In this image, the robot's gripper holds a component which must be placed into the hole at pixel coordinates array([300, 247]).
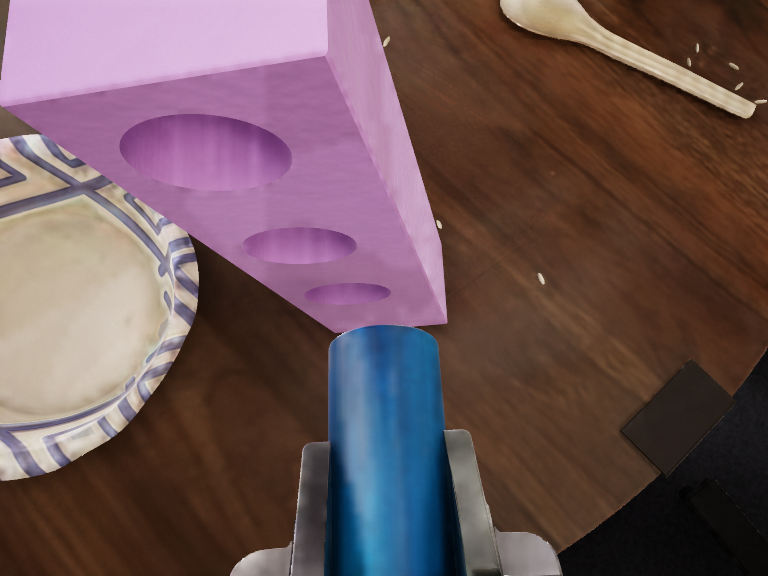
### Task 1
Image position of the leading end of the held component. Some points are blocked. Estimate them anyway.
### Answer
(383, 346)
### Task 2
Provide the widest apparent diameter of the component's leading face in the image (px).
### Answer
109
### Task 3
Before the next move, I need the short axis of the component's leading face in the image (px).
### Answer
43
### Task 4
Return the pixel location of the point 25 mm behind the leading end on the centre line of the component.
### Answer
(387, 439)
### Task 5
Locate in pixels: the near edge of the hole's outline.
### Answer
(295, 227)
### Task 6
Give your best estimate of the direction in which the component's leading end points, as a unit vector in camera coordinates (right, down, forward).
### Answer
[-0.04, -0.88, 0.48]
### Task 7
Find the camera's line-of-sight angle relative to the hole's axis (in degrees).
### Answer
71
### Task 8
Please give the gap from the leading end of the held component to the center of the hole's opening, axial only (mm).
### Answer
28.5
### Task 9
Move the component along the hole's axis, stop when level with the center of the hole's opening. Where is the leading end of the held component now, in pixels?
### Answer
(378, 244)
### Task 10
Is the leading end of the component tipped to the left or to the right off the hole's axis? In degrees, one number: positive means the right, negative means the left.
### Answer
+1
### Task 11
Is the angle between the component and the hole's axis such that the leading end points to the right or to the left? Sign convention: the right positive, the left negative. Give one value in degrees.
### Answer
+1
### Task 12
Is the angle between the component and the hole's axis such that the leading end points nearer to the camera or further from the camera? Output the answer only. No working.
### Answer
Further
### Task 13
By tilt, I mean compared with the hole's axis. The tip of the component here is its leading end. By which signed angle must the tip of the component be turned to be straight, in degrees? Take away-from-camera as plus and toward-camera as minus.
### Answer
-14°
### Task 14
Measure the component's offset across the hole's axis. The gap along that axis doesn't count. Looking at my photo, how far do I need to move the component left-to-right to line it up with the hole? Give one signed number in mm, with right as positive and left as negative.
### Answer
-21.6 mm
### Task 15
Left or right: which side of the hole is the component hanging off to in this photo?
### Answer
right
